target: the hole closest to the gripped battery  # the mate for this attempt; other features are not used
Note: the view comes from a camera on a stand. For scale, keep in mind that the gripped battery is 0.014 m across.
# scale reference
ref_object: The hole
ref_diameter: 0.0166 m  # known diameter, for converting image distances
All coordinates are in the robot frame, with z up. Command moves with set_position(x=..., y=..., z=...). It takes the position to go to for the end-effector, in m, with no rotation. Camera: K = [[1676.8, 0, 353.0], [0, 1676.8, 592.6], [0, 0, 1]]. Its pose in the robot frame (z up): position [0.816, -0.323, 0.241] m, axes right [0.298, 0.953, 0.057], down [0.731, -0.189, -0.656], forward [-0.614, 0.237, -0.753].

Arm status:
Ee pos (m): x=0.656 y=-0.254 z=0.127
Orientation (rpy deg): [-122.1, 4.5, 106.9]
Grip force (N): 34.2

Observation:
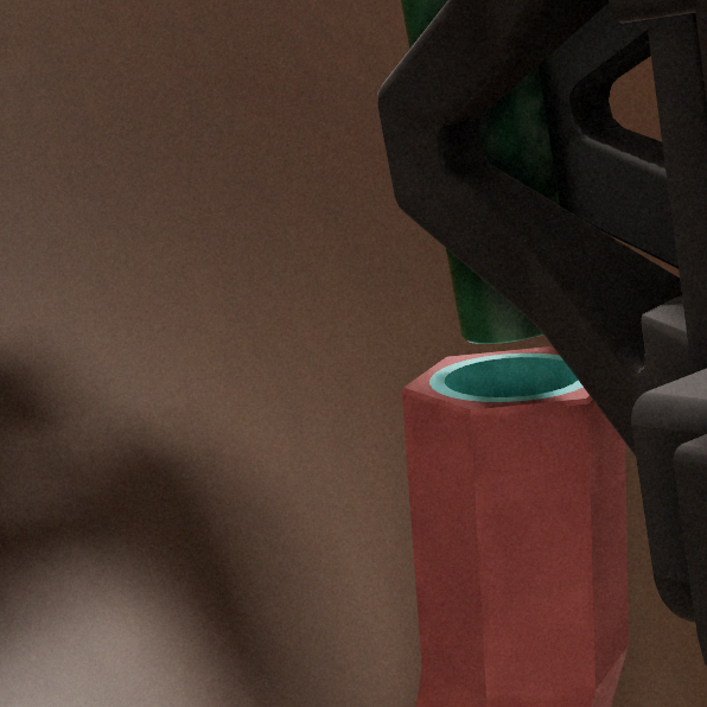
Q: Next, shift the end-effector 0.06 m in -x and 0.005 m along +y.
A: set_position(x=0.596, y=-0.249, z=0.127)
